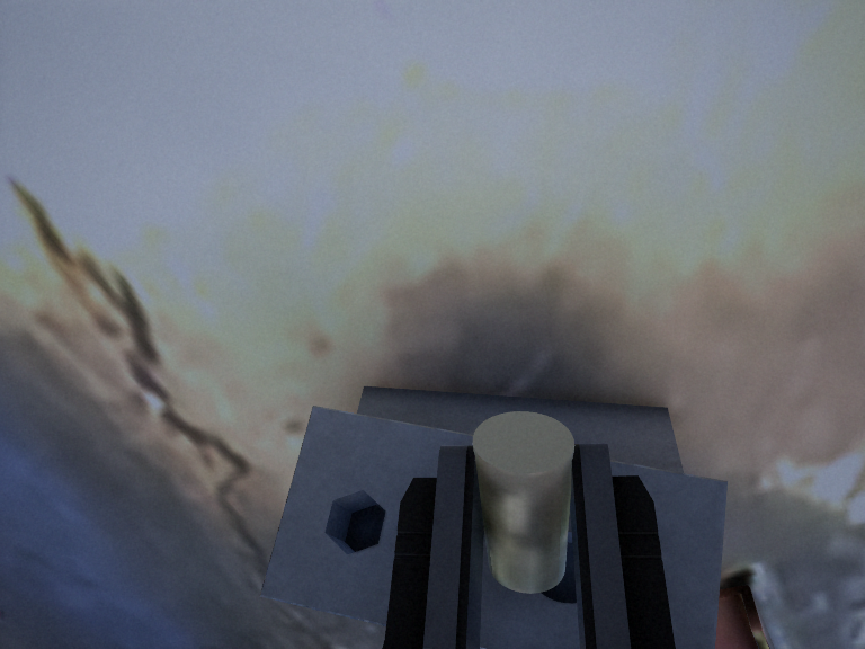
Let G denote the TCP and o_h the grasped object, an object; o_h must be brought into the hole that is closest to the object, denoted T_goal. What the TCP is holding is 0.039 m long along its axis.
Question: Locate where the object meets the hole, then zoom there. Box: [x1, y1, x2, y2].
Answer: [360, 319, 690, 649]
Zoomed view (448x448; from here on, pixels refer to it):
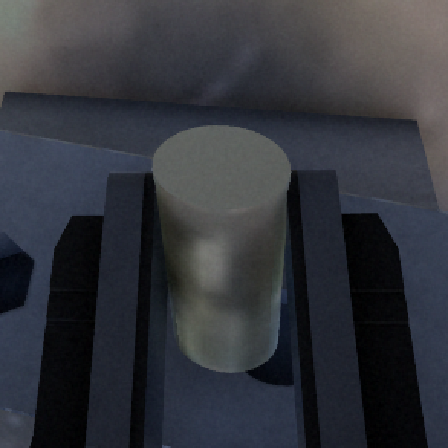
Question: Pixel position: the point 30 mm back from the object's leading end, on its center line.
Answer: (223, 210)
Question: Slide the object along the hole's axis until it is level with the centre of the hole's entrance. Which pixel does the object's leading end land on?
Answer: (227, 350)
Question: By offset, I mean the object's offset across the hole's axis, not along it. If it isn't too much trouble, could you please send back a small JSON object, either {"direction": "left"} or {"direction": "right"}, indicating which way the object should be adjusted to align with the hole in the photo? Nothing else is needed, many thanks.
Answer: {"direction": "right"}
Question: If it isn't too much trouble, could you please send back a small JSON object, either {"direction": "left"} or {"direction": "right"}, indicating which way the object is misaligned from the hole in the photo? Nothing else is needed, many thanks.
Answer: {"direction": "left"}
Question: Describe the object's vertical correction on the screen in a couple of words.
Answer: Move it up
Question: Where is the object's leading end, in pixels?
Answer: (225, 334)
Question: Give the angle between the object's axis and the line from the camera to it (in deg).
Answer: 33°
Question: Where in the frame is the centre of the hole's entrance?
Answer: (280, 336)
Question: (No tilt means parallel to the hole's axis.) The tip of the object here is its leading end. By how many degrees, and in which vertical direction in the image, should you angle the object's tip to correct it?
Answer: 28° up
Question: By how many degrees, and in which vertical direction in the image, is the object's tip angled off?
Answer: 28° down
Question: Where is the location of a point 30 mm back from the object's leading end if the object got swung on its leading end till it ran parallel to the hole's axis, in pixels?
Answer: (223, 315)
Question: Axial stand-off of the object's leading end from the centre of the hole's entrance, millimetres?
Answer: Can't tell exactly when looking along the axis: about 30 to 52 mm. A side view would settle it.
